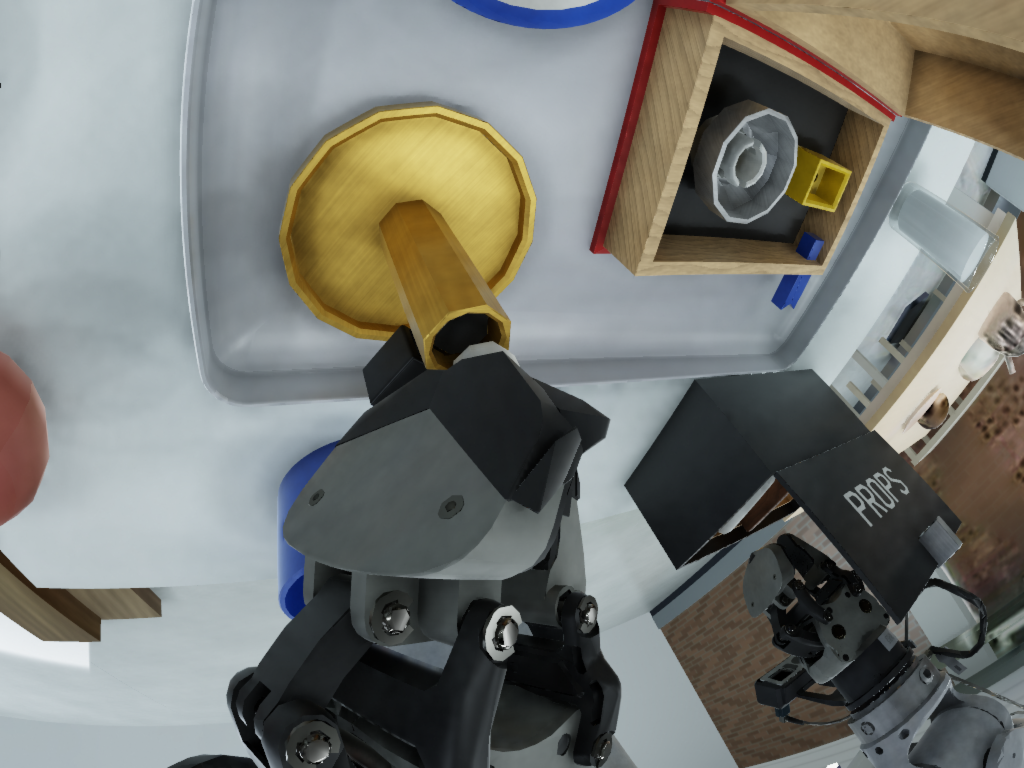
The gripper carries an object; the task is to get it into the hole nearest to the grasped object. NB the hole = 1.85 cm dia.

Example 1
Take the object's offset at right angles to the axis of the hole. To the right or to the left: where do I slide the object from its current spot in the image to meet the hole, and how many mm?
To the left, 1 mm
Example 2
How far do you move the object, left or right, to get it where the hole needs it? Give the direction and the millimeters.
1 mm left
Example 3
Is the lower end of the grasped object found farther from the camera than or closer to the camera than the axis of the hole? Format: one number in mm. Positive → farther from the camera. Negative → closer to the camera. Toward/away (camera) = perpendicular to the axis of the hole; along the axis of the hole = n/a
+4
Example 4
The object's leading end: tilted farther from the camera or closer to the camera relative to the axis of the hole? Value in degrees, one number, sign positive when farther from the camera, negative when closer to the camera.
-1.5
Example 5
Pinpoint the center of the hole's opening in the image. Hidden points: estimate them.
(468, 345)
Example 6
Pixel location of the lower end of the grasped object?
(480, 362)
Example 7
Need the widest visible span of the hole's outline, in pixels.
76
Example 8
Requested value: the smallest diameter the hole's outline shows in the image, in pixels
55
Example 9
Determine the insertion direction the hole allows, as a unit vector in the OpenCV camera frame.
[-0.37, -0.67, 0.64]
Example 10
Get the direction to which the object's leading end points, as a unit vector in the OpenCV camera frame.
[-0.33, -0.71, 0.62]
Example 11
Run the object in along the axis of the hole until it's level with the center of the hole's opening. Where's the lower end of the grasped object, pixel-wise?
(476, 355)
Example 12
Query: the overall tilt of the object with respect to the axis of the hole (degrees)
3.5
